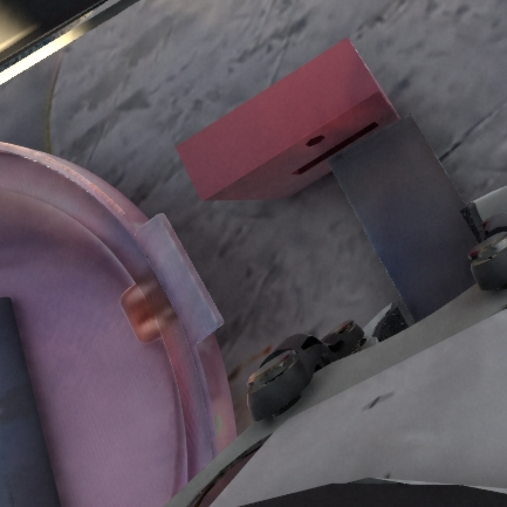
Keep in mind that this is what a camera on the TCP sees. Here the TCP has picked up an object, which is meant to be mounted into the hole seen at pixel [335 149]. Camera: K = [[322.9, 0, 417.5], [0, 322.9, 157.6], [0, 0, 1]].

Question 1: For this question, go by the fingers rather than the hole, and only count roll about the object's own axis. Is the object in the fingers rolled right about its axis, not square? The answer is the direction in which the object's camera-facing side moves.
yes
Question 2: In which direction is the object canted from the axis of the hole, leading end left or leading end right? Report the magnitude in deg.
1° right
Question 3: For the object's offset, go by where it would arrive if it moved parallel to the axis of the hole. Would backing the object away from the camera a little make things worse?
No
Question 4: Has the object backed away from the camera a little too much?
No
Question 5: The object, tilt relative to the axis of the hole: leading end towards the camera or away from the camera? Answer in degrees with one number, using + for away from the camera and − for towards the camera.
-1
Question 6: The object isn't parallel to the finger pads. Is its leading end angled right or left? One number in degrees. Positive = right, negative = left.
0
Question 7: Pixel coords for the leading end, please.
(369, 136)
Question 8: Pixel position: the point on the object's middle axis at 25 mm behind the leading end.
(396, 185)
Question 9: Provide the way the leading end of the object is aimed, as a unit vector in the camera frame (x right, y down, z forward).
[-0.50, -0.85, 0.14]
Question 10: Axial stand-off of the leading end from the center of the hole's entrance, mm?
3 mm
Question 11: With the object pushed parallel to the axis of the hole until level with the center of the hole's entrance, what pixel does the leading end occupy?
(365, 130)
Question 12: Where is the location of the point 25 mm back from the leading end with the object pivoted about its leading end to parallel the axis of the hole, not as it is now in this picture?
(397, 185)
